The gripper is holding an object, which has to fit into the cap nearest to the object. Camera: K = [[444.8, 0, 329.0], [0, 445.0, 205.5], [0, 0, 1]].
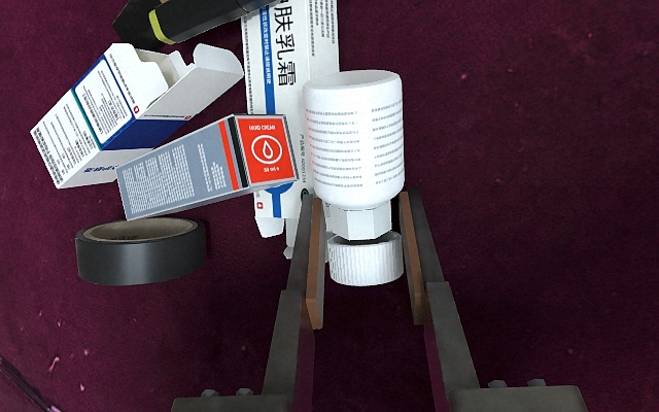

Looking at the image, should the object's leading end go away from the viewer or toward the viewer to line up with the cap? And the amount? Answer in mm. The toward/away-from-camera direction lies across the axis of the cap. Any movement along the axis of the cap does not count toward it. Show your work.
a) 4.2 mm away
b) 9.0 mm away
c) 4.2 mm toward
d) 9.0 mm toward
Leading end at (361, 225), cap at (364, 237)
Gap along the axis ≈ 5.7 mm
Pushed straight in, it lands at (362, 239)
Its miss has a component of 2.3 px toward the viewer
Scale that way ≈ 0.55 px/mm
Offset = 2.3 / 0.55 = 4.2 mm
Final answer: a

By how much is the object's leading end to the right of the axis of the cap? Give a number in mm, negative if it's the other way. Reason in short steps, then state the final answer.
Leading end at (361, 225), cap at (364, 237)
Gap along the axis ≈ 5.7 mm
Pushed straight in, it lands at (362, 239)
Its miss has a component of 1.4 px to the left
Scale that way ≈ 2.57 px/mm
Offset = 1.4 / 2.57 = 0.5 mm
Final answer: -0.5

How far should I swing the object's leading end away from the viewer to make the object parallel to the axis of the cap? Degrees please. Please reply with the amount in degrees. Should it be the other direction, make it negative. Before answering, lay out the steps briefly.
If it were straight, the object would be seen about 79° from end-on
It's seen about 62° from end-on
Its tail end leans 79 - 62 = 17° toward the viewer, so its leading end points away from the viewer
Final answer: -17
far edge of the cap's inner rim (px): (363, 230)
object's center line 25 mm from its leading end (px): (357, 163)
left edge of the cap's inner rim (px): (331, 239)
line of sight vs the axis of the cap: 78°
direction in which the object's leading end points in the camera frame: [0.10, 0.90, 0.42]
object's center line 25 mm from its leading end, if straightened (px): (356, 159)
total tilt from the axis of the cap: 17°
